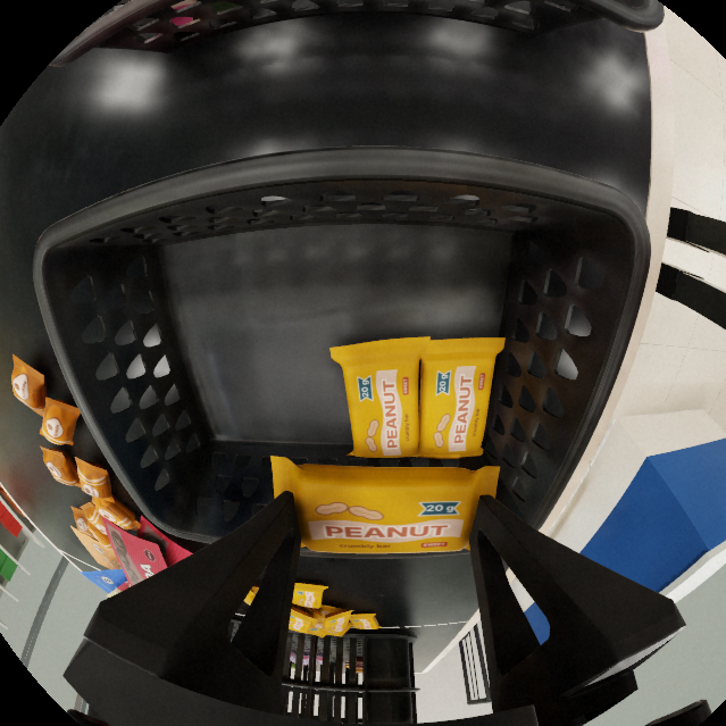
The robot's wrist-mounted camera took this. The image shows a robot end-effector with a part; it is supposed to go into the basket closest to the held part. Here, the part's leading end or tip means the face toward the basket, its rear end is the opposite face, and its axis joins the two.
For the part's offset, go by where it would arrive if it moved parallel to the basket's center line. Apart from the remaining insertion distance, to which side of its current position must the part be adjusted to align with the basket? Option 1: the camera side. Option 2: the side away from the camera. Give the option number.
1
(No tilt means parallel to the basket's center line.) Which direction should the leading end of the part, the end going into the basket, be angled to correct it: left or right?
left
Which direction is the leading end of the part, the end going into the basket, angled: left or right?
right
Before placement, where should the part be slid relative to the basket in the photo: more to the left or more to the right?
It should be slid more to the left.
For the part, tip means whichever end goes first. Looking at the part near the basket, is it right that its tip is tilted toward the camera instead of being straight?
No
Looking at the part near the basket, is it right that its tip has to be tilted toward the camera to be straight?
Yes
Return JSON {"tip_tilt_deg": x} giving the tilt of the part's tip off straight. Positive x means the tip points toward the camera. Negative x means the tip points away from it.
{"tip_tilt_deg": -10}
